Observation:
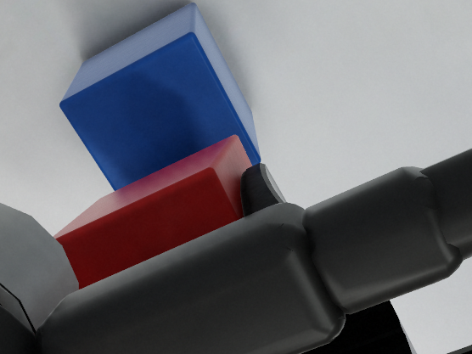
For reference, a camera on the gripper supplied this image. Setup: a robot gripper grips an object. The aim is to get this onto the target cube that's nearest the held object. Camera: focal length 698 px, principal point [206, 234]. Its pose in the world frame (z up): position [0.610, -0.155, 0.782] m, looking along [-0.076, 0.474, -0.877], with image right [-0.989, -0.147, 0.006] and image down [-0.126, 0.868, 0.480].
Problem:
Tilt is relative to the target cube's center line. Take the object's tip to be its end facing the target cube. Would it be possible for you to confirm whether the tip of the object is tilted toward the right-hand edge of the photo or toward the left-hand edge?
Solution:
It is tilted toward the right-hand edge.
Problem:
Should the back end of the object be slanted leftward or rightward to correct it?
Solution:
It should be slanted rightward.
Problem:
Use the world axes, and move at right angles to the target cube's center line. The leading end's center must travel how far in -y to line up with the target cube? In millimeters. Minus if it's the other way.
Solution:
+20.7
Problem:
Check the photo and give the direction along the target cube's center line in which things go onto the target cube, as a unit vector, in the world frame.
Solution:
[0.00, 0.00, -1.00]
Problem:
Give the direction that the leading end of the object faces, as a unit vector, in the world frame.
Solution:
[-0.19, 0.16, -0.97]
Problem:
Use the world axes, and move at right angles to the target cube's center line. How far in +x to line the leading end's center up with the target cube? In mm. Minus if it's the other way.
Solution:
+15.3
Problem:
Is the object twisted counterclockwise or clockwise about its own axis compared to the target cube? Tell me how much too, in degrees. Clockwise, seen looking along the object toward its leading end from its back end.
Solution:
0 deg
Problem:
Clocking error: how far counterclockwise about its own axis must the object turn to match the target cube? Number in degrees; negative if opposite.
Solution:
0
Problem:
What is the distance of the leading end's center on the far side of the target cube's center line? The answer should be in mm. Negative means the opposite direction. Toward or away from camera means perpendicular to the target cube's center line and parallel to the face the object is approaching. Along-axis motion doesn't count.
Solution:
+21.7
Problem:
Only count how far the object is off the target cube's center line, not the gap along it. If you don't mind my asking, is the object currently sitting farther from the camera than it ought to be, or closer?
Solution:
farther
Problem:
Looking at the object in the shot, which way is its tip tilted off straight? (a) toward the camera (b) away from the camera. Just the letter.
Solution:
b
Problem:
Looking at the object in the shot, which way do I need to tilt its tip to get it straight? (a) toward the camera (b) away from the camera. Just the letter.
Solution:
a
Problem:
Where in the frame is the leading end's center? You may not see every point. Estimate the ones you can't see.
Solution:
[199, 233]
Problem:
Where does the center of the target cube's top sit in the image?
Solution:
[162, 134]
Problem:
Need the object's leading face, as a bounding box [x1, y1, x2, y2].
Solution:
[98, 132, 303, 325]
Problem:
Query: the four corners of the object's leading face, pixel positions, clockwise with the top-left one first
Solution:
[98, 198], [237, 132], [303, 269], [165, 325]
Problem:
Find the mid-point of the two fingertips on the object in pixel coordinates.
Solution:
[177, 230]
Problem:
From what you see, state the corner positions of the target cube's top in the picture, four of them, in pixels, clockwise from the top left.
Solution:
[56, 104], [193, 30], [263, 163], [135, 225]
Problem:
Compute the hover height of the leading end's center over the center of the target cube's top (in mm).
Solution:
24.9 mm
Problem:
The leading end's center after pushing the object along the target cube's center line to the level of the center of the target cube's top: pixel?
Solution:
[199, 198]
